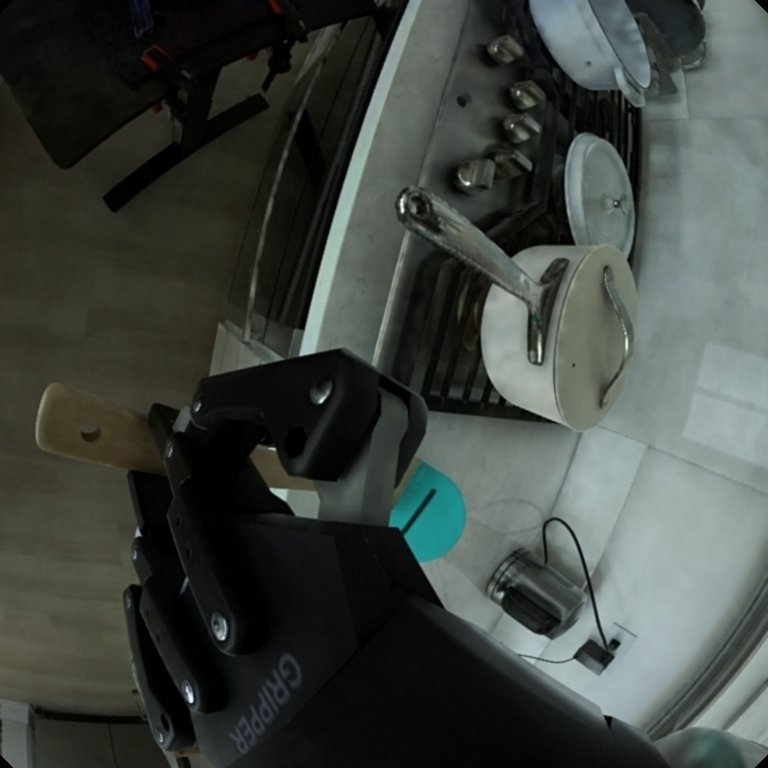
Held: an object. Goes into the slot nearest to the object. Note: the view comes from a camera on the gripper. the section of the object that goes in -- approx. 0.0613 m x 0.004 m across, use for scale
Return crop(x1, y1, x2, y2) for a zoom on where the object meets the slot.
crop(180, 290, 470, 580)
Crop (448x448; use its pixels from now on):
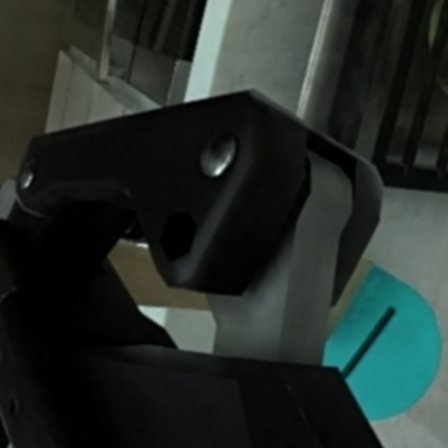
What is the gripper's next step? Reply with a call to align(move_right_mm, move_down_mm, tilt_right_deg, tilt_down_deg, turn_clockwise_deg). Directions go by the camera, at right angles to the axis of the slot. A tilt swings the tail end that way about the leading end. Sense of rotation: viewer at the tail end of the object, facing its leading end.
align(7.1, 28.8, 15, 1, 4)
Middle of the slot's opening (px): (364, 347)
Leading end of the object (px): (349, 302)
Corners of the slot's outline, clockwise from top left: (390, 305), (396, 309), (338, 388), (332, 384)
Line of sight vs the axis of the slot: 8.2 degrees
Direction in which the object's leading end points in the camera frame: [0.46, 0.28, 0.84]
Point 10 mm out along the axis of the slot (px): (362, 348)
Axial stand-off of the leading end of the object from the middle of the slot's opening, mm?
Unclear when looking along the axis: roughly 0 to 22 mm. A look from the side would help.
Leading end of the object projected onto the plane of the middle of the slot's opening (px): (352, 302)
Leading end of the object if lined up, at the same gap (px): (361, 348)
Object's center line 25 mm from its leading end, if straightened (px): (342, 301)
